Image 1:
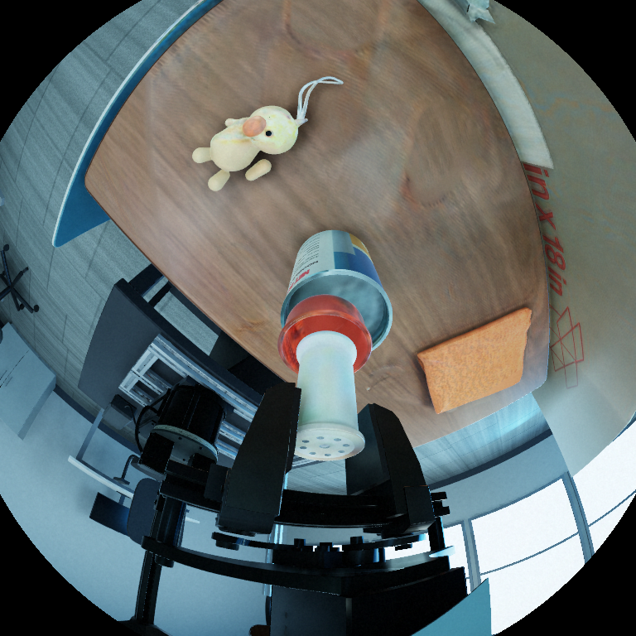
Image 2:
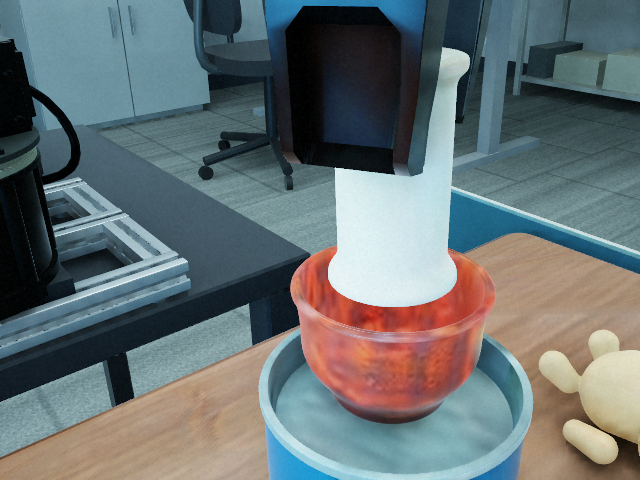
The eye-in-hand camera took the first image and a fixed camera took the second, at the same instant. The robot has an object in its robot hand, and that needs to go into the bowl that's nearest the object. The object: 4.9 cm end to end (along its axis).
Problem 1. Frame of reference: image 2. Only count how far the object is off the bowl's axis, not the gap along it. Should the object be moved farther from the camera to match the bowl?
Yes
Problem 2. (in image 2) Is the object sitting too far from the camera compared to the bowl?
No
